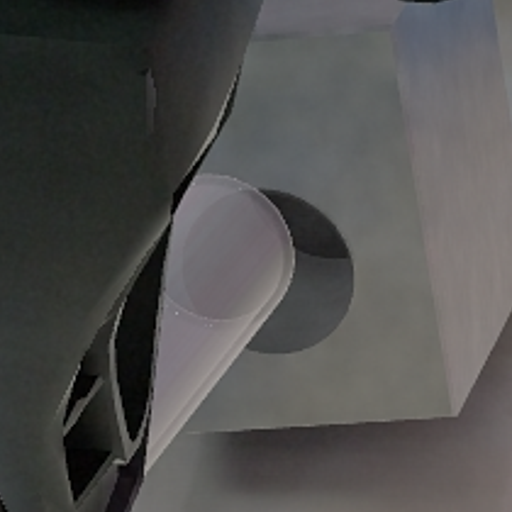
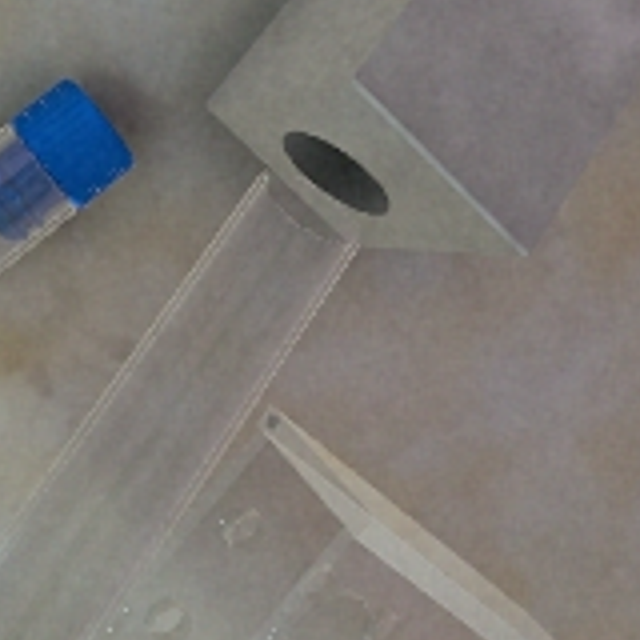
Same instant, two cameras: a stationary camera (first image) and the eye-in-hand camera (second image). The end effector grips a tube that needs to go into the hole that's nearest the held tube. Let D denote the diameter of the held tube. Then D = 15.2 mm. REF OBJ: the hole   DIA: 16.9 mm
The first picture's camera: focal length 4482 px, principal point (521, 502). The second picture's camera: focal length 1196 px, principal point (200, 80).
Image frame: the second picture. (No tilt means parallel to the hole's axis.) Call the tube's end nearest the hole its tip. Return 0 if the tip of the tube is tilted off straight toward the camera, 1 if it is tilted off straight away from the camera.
1
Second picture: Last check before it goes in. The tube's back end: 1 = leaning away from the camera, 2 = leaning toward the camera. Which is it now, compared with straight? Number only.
2
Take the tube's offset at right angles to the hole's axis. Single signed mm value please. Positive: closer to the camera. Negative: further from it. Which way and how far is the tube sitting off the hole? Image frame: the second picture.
6
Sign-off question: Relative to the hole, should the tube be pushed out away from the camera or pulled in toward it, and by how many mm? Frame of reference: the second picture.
Out away from the camera, 6 mm
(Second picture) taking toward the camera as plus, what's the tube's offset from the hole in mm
+6 mm
